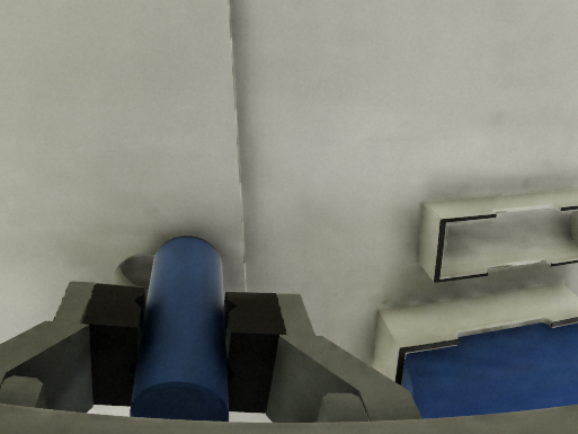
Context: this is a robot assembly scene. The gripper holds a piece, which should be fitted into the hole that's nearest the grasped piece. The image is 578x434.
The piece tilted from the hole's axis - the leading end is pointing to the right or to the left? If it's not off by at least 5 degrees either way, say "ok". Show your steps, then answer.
Leading end at (187, 265)
30 mm back along its center line: (182, 347)
If it were straight, that would be at (186, 339)
The difference has a component of 3.2 px to the left
At about 5.38 px/mm, that's 3.2 / 5.38 = 0.6 mm
Its rear end leans asin(0.6 / 30) = 1° that way, so its leading end points to the right
Answer: ok
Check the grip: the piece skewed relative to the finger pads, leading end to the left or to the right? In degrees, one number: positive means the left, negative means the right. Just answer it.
-1
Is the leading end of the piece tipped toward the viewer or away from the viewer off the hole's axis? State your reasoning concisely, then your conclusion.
If it were straight, the piece would be seen about 27° from end-on
It's seen about 31° from end-on
Its rear end leans 31 - 27 = 4° away from the viewer, so its leading end points toward the viewer
Answer: Toward
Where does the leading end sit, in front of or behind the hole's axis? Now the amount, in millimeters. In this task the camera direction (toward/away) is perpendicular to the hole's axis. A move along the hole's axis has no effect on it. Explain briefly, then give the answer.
Leading end at (187, 265), hole at (146, 285)
Gap along the axis ≈ 1.5 mm
Pushed straight in, it lands at (187, 262)
Its miss has a component of 27.1 px toward the viewer
Scale that way ≈ 3.71 px/mm
Offset = 27.1 / 3.71 = 7.3 mm
Answer: In front, 7.3 mm
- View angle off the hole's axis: 30 degrees
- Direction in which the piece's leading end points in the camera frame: [-0.02, -0.43, 0.90]
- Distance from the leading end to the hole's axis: 11.8 mm
